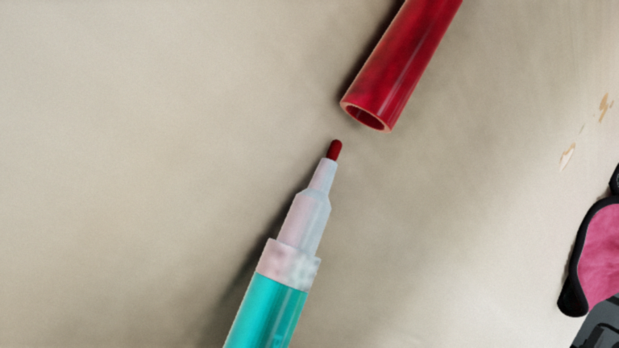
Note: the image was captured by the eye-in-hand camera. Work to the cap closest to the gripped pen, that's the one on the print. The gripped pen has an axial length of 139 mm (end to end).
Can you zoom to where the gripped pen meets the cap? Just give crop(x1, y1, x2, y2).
crop(240, 20, 420, 200)
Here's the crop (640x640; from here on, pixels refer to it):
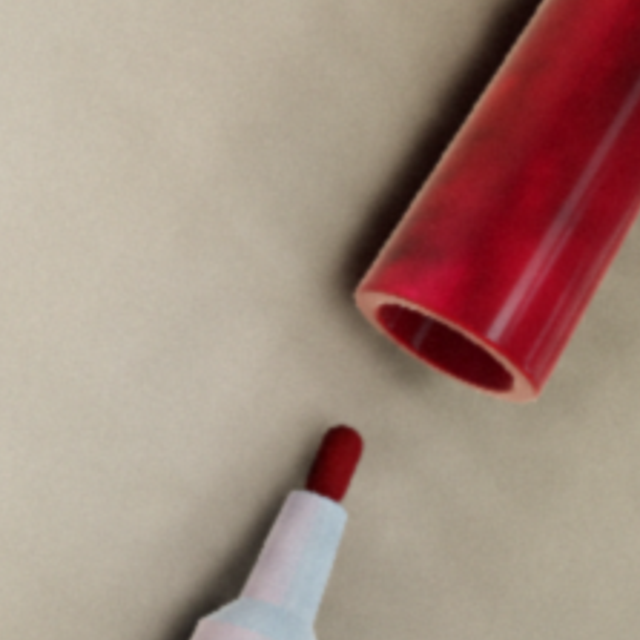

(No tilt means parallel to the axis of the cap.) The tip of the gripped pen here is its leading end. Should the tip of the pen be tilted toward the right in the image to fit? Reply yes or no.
yes

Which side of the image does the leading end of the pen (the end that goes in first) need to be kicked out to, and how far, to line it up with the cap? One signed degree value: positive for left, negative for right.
-9°

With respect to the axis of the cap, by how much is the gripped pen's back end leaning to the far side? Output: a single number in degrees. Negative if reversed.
-10

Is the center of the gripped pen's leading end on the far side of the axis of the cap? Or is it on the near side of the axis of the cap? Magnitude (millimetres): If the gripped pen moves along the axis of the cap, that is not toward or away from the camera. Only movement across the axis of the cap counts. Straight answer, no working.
6.4 mm to the far side

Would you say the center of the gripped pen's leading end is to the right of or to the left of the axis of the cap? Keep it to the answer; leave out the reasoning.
left

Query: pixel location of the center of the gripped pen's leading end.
[349, 428]

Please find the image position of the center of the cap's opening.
[444, 348]

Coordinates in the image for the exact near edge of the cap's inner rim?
[456, 331]

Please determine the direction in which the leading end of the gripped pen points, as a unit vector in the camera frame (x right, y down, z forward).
[0.37, -0.90, 0.22]

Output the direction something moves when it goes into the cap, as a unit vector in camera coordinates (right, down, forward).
[0.52, -0.86, 0.05]

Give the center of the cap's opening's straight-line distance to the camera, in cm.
10.7 cm

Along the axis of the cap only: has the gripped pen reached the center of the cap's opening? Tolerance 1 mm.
no

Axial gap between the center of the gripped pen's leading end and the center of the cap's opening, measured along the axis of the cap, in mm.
8.3 mm

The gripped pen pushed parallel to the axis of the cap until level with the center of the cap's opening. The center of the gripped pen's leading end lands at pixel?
[399, 344]

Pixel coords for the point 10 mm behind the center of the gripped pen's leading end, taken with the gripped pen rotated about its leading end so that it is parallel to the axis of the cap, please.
[288, 530]

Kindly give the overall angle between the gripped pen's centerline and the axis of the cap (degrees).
13
